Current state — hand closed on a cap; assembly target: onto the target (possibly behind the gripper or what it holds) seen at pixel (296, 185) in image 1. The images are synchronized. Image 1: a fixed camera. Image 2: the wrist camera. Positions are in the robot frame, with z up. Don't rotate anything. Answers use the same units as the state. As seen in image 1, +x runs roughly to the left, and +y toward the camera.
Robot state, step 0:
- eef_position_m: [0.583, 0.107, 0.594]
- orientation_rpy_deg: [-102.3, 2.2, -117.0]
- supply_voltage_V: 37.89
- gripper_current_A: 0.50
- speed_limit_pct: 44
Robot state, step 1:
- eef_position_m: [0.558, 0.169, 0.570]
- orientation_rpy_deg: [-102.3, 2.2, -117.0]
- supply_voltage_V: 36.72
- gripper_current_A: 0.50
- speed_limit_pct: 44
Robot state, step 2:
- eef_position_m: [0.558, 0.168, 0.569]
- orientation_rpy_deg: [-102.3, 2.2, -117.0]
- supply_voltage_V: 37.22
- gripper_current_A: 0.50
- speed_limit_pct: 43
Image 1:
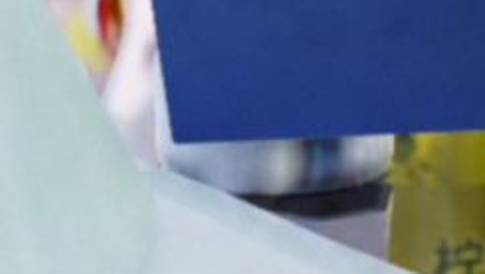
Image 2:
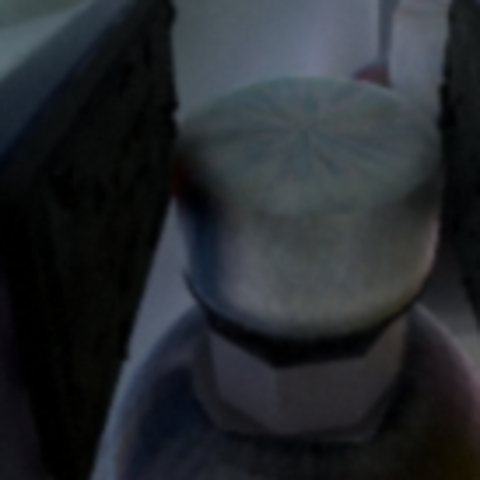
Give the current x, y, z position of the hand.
[0.558, 0.168, 0.569]
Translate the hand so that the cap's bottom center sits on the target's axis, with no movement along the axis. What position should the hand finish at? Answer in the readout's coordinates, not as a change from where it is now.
[0.555, 0.170, 0.569]
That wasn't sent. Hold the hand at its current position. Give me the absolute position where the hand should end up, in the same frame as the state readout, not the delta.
[0.558, 0.168, 0.569]
